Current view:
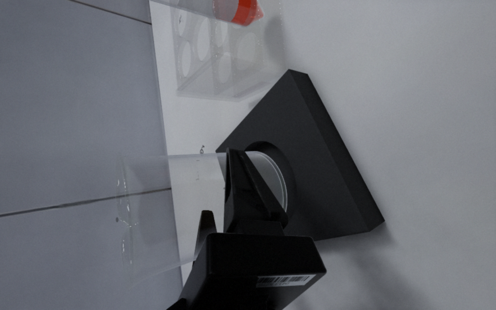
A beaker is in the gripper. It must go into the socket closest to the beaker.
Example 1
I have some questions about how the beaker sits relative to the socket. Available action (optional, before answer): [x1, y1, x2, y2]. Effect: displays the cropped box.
[90, 20, 360, 290]
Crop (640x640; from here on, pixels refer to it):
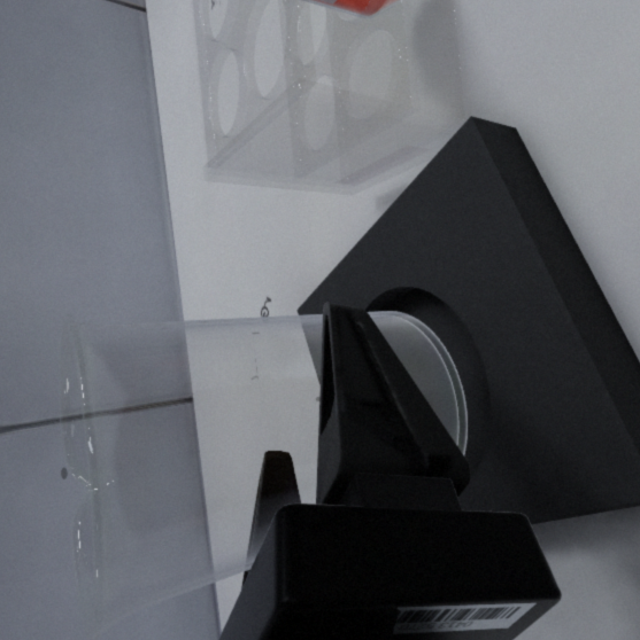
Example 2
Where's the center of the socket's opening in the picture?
(407, 390)
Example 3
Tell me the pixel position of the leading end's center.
(401, 405)
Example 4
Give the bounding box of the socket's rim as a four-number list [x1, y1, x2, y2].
[348, 286, 490, 495]
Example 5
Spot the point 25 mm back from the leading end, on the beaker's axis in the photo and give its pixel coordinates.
(346, 416)
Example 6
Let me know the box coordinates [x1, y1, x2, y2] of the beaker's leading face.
[350, 313, 470, 500]
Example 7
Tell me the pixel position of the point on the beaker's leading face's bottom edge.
(421, 500)
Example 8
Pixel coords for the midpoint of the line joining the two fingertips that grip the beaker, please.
(306, 393)
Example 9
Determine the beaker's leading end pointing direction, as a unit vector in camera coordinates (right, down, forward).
[0.80, -0.05, 0.59]
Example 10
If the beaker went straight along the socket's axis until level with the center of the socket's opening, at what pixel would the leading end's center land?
(404, 404)
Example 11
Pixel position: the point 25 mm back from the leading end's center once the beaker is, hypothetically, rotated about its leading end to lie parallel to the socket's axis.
(347, 418)
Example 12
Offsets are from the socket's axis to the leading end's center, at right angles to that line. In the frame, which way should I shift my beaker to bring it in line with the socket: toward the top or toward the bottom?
top
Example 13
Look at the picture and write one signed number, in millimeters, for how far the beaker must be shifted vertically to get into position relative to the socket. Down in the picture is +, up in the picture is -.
-4.9 mm
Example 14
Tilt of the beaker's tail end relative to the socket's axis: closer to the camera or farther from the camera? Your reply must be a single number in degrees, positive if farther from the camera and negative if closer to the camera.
1
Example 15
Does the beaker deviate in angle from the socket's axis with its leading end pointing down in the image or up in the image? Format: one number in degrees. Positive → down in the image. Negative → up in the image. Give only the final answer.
2
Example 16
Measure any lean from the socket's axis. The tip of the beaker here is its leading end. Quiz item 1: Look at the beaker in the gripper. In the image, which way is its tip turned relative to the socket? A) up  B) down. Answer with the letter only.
B
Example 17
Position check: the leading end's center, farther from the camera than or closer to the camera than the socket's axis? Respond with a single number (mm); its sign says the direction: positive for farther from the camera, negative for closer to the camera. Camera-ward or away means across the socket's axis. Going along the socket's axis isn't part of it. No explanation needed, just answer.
4.1
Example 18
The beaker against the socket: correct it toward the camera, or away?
toward the camera
